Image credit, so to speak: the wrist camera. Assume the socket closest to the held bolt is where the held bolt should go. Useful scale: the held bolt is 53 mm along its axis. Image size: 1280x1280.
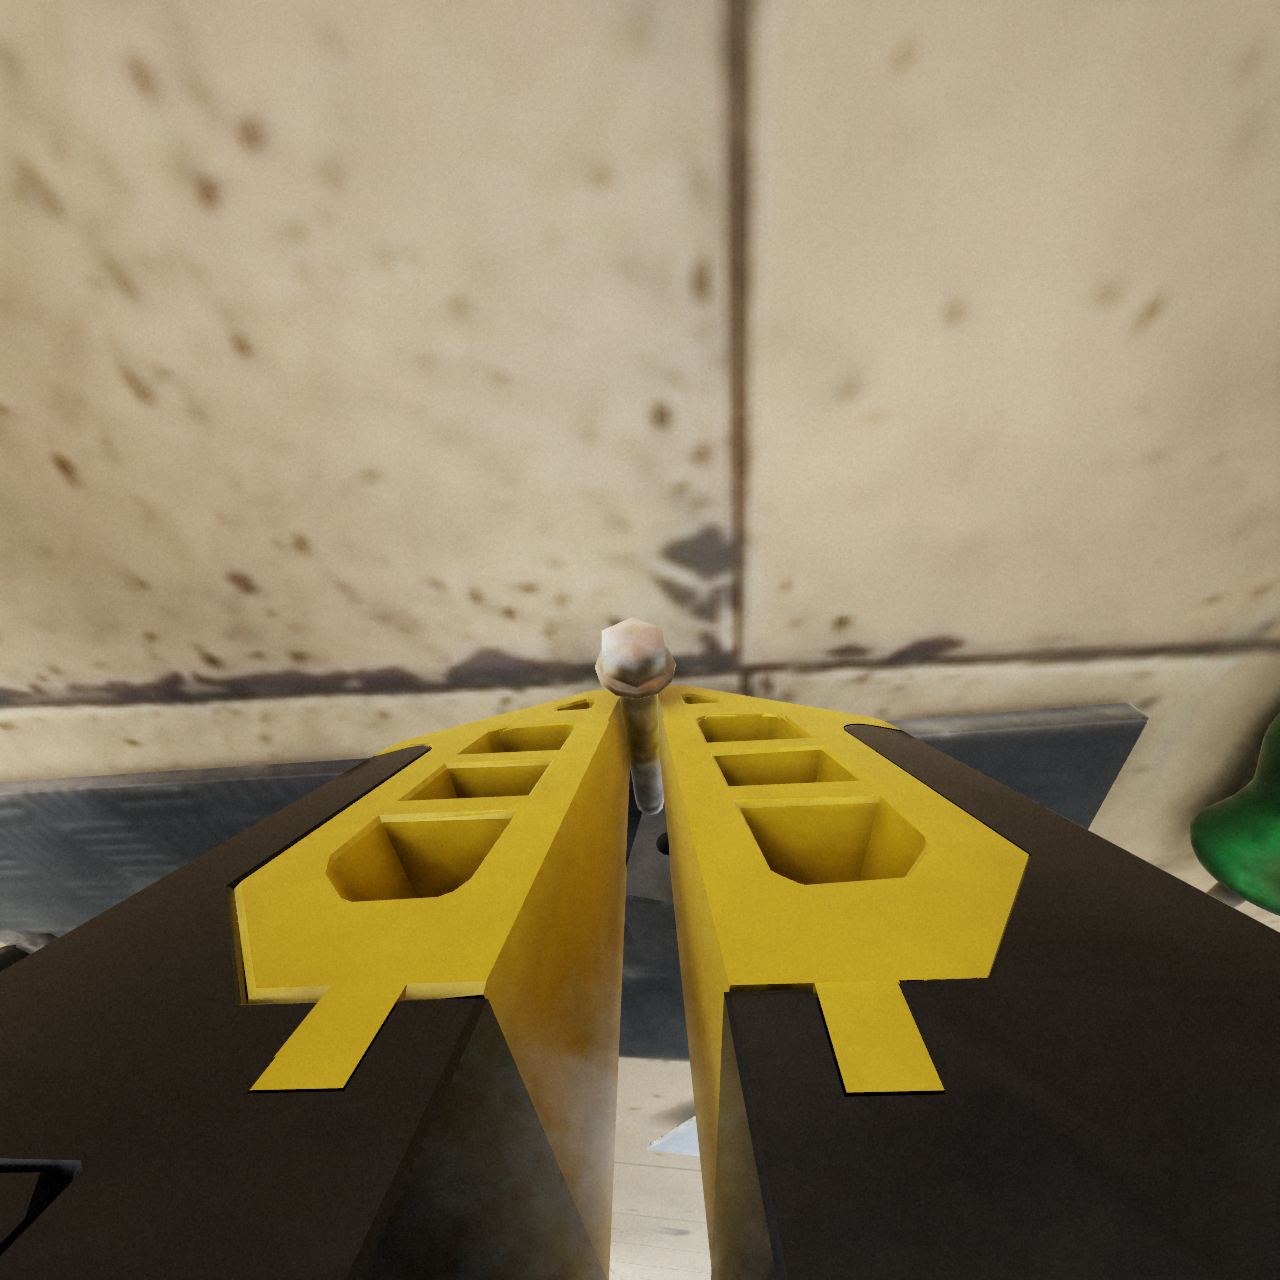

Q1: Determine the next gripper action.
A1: Tilt the held bolt's rear end 3.3 deg left and 16.2 deg farther from the camera, pivoting on its leading end. Move the held bolt 2.4 mm right and 2.5 mm farther from the camera. Then slide it straight in.
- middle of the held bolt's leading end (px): (649,801)
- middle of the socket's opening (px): (669,843)
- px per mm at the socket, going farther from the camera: 3.6
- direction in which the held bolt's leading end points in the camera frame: [0.06, 0.68, 0.73]
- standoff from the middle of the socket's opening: 19.6 mm
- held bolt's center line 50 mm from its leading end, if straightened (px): (602,603)
